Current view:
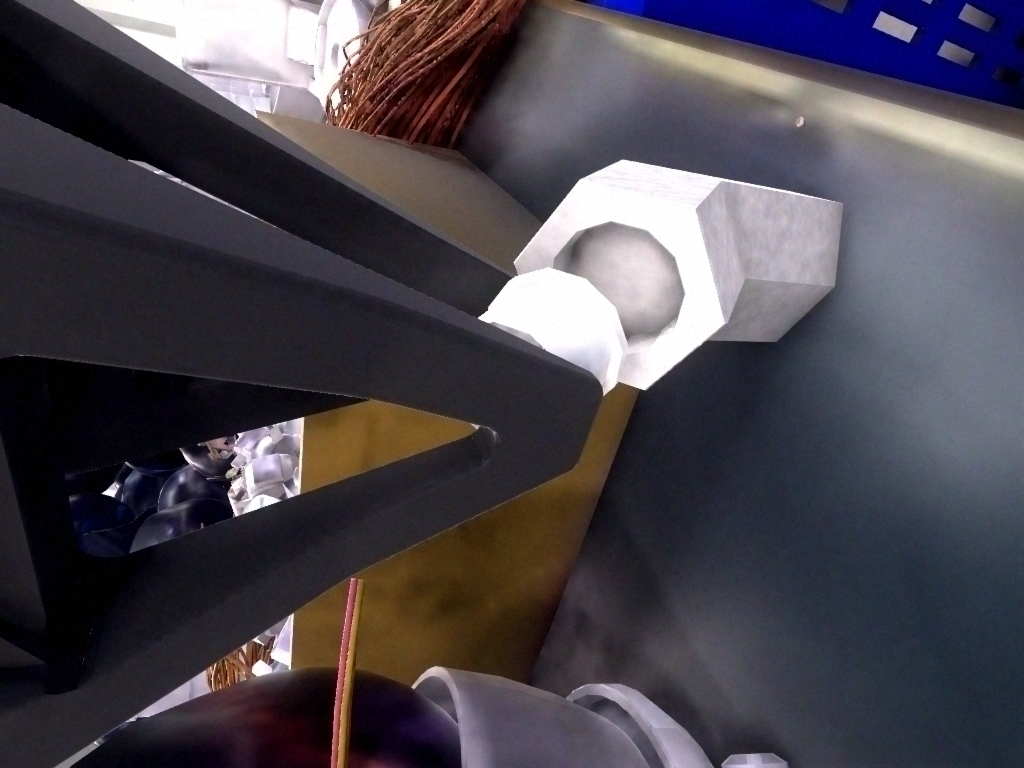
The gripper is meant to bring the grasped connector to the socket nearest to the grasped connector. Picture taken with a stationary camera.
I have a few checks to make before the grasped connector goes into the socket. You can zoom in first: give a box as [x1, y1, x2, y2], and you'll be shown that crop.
[390, 150, 740, 500]
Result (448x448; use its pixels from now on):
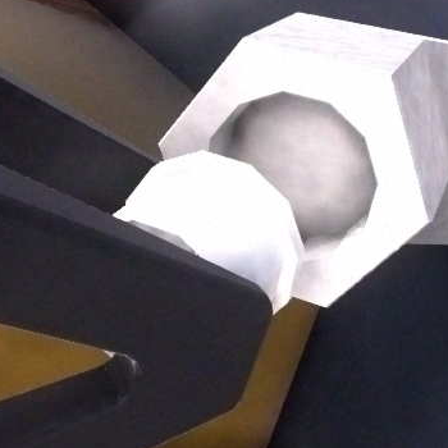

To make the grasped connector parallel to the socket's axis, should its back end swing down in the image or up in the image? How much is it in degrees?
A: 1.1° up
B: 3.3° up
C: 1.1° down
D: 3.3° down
B

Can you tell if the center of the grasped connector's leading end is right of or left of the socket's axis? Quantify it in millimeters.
Left, 4.2 mm

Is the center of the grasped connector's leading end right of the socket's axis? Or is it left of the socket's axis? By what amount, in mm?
Left, 4.2 mm

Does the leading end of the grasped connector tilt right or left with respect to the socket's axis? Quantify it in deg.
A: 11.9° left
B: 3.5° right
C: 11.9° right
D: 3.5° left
B

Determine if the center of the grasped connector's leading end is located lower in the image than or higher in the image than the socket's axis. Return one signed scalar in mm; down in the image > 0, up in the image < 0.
3.2

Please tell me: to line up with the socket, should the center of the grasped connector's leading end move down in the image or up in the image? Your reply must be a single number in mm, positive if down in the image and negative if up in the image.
-3.2

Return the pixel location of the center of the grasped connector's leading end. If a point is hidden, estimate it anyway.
[213, 242]

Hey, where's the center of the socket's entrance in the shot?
[286, 181]

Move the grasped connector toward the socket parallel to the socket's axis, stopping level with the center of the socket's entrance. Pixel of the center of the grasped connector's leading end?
[256, 198]

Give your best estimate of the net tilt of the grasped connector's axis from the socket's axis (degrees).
4.8°
